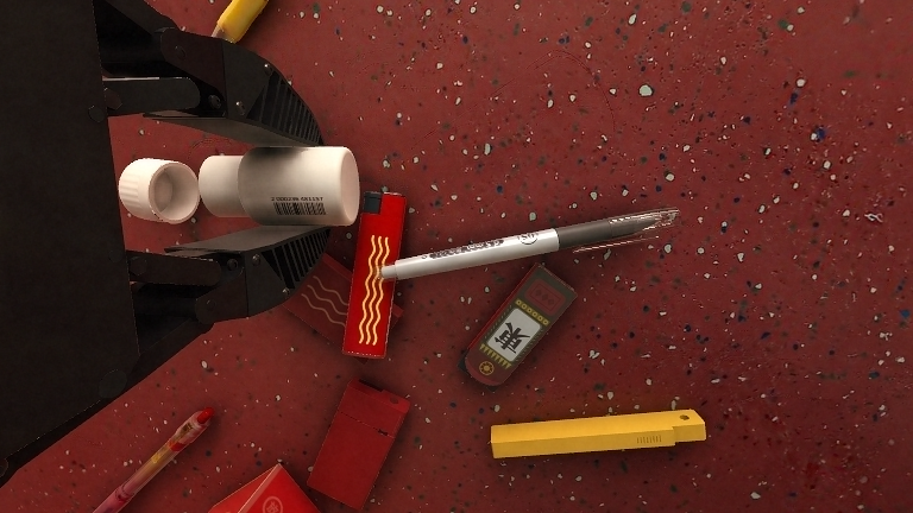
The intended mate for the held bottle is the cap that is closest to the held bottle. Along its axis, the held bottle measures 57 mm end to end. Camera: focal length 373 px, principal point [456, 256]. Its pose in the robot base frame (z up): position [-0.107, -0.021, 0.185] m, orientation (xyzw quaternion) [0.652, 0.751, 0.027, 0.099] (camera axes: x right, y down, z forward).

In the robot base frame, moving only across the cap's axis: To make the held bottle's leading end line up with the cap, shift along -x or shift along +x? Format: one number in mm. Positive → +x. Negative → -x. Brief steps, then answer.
Move down in the image ≈ 5.6 mm, along [0.99, 0.00, 0.11]
Move farther from the camera ≈ 16.2 mm, along [0.11, 0.00, -0.99]
x: 5.6 × 0.99 + 16.2 × 0.11 = 7.3 mm
Answer: 7.3

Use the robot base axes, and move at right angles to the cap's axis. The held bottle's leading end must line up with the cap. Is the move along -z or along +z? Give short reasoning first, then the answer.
Move down in the image ≈ 5.6 mm, along [0.99, 0.00, 0.11]
Move farther from the camera ≈ 16.2 mm, along [0.11, 0.00, -0.99]
z: 5.6 × 0.11 + 16.2 × -0.99 = -15.4 mm
Answer: -z

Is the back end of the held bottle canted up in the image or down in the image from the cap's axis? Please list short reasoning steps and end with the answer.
Leading end at [218, 187]
50 mm back along its center line: [334, 187]
If it were straight, that would be at [328, 202]
The difference has a component of 16.5 px up in the image
At about 2.34 px/mm, that's 16.5 / 2.34 = 7.1 mm
Its back end leans asin(7.1 / 50) = 8° that way, so its leading end points down in the image
Answer: Up

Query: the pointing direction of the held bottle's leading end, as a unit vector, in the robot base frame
[0.13, -0.98, 0.13]

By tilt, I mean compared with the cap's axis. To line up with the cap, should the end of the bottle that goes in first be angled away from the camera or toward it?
away

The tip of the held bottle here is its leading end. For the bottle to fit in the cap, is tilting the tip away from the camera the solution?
Yes

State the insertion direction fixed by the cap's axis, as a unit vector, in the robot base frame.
[0.00, -1.00, 0.00]

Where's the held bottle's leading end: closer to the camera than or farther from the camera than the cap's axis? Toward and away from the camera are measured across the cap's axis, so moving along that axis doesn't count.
Closer

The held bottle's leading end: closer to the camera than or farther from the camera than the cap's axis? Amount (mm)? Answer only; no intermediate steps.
16.2 mm closer
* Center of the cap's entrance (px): [176, 193]
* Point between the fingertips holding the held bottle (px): [304, 187]
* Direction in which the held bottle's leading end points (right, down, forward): [-1.00, 0.00, -0.01]
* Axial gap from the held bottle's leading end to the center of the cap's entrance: 34.7 mm
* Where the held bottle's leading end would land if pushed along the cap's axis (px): [146, 176]
